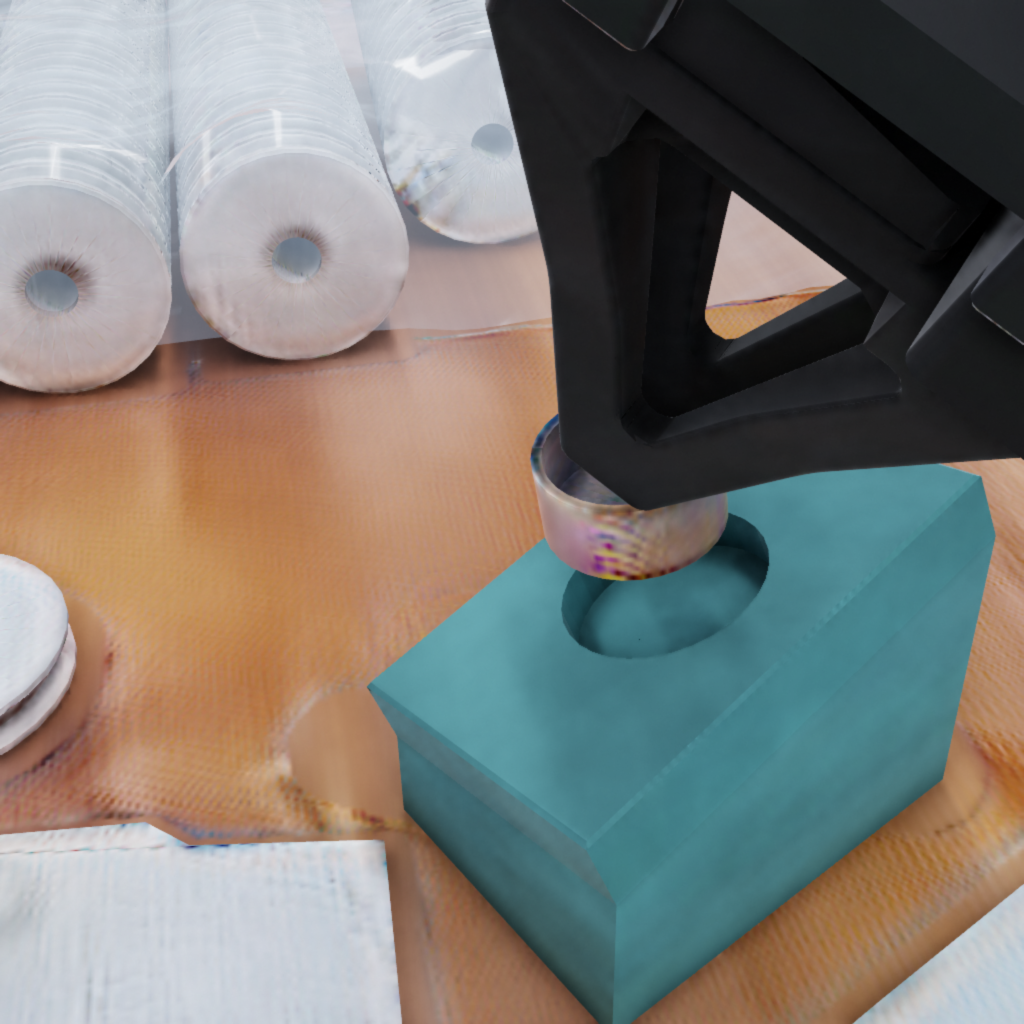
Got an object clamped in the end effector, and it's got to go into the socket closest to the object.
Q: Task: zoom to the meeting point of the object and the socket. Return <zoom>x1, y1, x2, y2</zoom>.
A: <zoom>440, 340, 870, 770</zoom>
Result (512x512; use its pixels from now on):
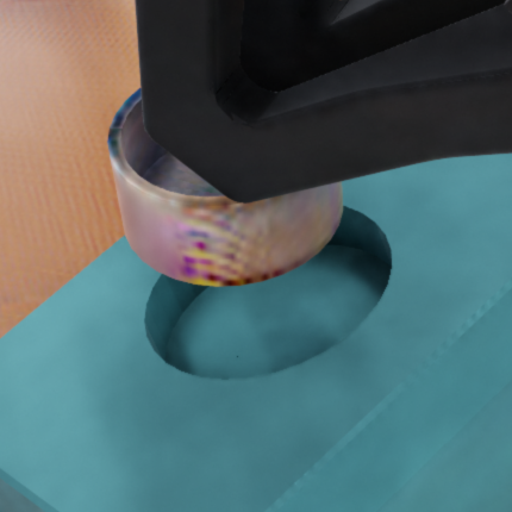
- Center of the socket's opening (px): (265, 286)
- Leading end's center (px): (232, 208)
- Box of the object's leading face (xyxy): [122, 137, 342, 285]
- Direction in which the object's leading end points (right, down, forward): [0.16, 0.74, 0.66]
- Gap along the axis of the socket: 12 mm
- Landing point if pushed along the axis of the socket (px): (262, 278)
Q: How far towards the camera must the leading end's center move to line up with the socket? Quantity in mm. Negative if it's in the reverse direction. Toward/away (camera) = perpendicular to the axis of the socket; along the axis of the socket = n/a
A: 2
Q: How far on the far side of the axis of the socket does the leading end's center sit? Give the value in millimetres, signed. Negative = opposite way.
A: 2
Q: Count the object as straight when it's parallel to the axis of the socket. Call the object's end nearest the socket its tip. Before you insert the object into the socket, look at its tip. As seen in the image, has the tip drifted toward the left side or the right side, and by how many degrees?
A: The left side, 11 degrees
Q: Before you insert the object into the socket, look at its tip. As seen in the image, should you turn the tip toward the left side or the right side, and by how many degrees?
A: The right side, 11 degrees
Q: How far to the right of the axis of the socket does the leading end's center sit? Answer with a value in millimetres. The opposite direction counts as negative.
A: 0
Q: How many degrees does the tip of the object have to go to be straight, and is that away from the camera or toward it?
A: 8°, toward the camera
